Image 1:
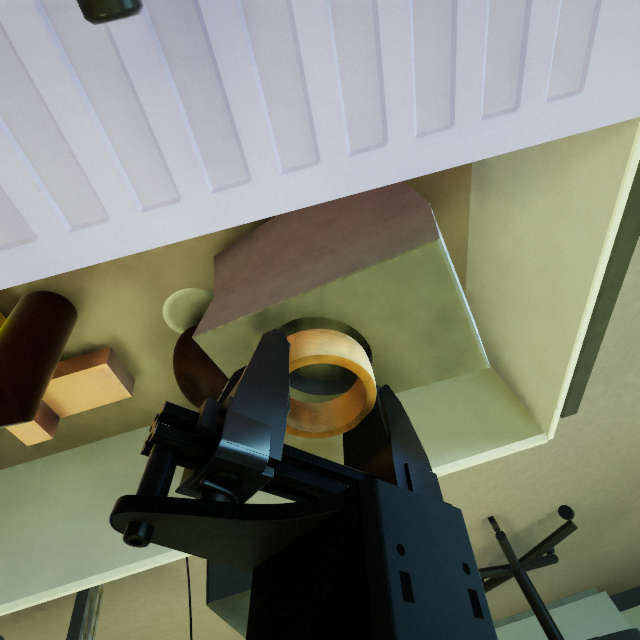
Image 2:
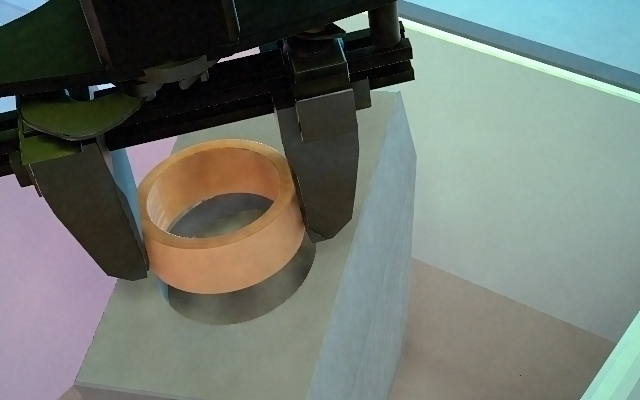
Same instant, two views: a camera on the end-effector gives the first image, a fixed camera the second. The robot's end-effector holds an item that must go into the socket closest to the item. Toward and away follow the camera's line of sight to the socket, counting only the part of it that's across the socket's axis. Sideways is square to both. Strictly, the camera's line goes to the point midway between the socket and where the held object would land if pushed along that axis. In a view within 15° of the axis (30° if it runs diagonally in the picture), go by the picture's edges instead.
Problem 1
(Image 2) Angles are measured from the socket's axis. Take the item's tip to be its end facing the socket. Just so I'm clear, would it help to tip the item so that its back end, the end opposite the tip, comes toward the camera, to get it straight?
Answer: Yes
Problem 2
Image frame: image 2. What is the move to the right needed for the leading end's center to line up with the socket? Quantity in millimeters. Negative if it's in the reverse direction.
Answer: +0.3
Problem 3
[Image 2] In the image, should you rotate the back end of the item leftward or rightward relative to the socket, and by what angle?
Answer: Leftward, 8°
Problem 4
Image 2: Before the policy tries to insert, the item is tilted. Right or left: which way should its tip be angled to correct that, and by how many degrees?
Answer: Right, 8 degrees
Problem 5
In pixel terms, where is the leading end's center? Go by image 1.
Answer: (316, 371)
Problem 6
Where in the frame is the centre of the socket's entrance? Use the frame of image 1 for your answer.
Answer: (319, 359)
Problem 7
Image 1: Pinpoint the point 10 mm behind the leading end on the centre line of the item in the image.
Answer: (318, 390)
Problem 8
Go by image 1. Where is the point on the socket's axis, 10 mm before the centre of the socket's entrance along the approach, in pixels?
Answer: (316, 377)
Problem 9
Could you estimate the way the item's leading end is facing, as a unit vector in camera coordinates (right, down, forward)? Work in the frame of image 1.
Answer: [-0.08, -0.55, 0.83]
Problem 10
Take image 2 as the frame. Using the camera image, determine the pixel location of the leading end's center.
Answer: (225, 236)
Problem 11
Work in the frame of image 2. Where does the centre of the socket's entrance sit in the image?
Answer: (235, 254)
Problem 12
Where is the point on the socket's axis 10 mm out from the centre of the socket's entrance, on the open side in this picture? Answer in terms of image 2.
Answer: (224, 230)
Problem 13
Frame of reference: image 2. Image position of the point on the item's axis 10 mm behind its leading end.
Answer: (217, 206)
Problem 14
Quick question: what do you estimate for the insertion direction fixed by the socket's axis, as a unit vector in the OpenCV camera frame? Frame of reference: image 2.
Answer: [0.22, 0.61, 0.76]
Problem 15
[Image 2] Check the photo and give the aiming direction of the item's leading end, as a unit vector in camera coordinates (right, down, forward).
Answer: [0.15, 0.74, 0.65]
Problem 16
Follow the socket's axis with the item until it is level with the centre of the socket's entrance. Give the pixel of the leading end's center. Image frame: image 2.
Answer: (234, 253)
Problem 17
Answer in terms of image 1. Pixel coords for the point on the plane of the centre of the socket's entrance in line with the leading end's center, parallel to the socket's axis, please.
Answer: (318, 358)
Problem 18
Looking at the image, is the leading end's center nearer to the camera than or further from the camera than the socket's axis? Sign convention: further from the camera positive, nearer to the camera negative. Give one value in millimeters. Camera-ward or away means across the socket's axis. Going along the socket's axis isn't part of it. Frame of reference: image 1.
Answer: -0.4
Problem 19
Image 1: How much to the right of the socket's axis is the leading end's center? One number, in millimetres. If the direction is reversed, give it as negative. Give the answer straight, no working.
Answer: -0.2
